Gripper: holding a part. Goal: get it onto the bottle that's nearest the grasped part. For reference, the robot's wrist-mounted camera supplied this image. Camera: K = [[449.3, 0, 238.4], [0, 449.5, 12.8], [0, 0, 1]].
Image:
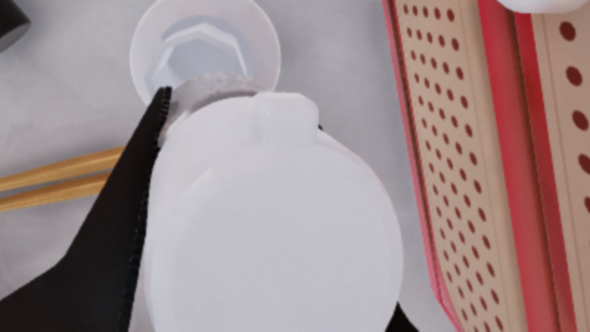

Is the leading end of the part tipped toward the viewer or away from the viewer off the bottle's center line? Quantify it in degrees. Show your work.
Leading end at (218, 138)
30 mm back along its center line: (250, 204)
If it were straight, that would be at (208, 224)
The difference has a component of 26.8 px toward the viewer
At about 8.21 px/mm, that's 26.8 / 8.21 = 3.3 mm
Its tail end leans asin(3.3 / 30) = 6° that way, so its leading end points away from the viewer
Answer: Away, 6°
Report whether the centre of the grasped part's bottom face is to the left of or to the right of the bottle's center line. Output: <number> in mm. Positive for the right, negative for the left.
6.7
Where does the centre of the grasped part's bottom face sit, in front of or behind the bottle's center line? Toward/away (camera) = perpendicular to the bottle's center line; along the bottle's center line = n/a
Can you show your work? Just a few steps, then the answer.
Leading end at (218, 138), bottle at (196, 82)
Gap along the axis ≈ 5.2 mm
Pushed straight on, it lands at (219, 129)
Its miss has a component of 41.0 px away from the viewer
Scale that way ≈ 5.04 px/mm
Offset = 41.0 / 5.04 = 8.1 mm
Answer: Behind
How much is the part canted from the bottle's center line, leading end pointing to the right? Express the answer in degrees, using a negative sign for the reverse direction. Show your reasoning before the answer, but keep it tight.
Leading end at (218, 138)
30 mm back along its center line: (250, 204)
If it were straight, that would be at (208, 224)
The difference has a component of 36.5 px to the right
At about 8.42 px/mm, that's 36.5 / 8.42 = 4.3 mm
Its tail end leans asin(4.3 / 30) = 8° that way, so its leading end points to the left
Answer: -8
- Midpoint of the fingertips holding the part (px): (236, 106)
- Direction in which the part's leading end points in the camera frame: [-0.17, 0.01, 0.99]
